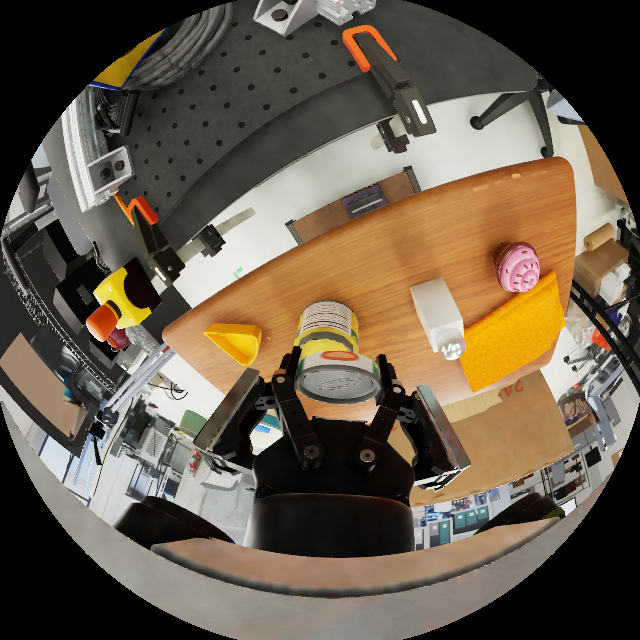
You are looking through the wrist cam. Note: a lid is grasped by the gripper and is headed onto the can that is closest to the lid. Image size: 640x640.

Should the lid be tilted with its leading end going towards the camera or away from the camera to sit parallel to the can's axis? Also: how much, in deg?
Away, 9 deg

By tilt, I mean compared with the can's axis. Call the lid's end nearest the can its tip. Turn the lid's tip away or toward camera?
away

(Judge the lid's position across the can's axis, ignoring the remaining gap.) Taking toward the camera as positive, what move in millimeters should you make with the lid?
-22.2 mm

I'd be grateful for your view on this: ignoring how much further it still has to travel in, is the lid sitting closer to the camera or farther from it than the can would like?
closer

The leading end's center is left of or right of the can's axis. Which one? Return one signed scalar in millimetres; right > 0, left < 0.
12.7

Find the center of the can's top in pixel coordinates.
(324, 359)

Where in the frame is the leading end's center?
(338, 373)

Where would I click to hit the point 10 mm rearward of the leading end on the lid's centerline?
(337, 384)

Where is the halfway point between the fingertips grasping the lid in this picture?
(338, 357)

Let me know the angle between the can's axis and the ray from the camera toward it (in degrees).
50 deg

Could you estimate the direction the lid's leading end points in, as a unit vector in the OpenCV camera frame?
[0.11, -0.75, 0.65]

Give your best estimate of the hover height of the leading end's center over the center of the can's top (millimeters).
31.6 mm

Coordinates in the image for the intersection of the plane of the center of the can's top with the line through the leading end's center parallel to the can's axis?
(340, 343)
